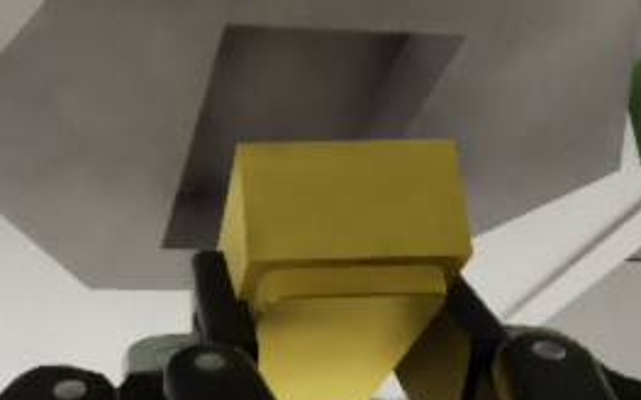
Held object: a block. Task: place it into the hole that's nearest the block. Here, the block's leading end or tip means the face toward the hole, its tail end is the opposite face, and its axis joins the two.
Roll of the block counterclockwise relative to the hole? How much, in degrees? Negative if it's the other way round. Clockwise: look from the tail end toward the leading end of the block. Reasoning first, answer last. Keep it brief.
Across its leading end, its midline runs from (217, 247) to (394, 243)
Matched to the hole, that would run from (218, 243) to (391, 247)
So it's rolled about 6° counterclockwise
Answer: +6

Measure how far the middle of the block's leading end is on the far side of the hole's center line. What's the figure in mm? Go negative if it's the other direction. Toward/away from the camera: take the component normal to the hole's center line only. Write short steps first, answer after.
Leading end at (306, 245), hole at (286, 162)
Gap along the axis ≈ 14.3 mm
Pushed straight in, it lands at (298, 176)
Its miss has a component of 16.0 px farther from the camera
Scale that way ≈ 2.93 px/mm
Offset = 16.0 / 2.93 = 5.5 mm
Answer: +5.5

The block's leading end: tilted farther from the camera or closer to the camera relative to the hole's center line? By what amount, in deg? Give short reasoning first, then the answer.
If it were straight, the block would be seen about 63° from end-on
It's seen about 62° from end-on
Its tail end leans 63 - 62 = 1° closer to the camera, so its leading end points farther from the camera
Answer: 1° farther

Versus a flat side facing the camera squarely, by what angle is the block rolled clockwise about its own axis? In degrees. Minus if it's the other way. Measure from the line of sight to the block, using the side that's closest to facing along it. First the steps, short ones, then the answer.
Across its leading end, its midline runs from (217, 247) to (394, 243)
Square to the camera, that would run from (217, 257) to (397, 233)
So it's rolled about 13° clockwise
Answer: +13

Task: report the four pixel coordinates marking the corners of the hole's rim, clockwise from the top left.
(224, 23), (468, 35), (326, 252), (160, 249)

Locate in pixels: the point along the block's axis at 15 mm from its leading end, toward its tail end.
(314, 322)
